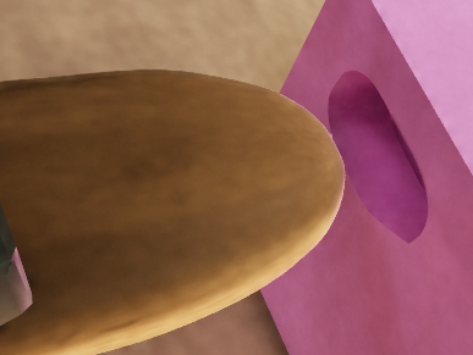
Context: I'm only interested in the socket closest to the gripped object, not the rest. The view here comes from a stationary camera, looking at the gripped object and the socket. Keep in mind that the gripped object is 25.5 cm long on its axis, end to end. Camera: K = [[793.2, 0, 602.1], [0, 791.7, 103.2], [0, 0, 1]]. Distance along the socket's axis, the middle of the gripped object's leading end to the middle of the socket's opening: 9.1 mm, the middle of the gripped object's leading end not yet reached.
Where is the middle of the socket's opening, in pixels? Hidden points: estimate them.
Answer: (374, 157)
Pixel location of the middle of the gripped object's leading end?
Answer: (334, 156)
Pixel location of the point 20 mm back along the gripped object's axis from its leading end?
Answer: (206, 183)
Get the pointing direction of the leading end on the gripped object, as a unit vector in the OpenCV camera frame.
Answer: [0.66, -0.14, 0.74]
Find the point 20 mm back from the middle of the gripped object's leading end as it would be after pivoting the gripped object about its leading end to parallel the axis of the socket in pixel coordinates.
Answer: (206, 182)
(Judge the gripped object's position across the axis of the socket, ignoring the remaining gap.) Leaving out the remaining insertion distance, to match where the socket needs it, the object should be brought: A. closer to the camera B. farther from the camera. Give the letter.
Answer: B
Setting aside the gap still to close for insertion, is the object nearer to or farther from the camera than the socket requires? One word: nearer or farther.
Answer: nearer
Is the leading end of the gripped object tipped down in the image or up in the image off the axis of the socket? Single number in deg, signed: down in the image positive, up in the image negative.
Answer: -0.6
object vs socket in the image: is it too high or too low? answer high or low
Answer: high
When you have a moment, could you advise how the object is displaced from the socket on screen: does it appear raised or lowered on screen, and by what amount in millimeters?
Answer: Raised, 1.6 mm
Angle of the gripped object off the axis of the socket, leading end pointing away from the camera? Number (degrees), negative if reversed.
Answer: -0.3
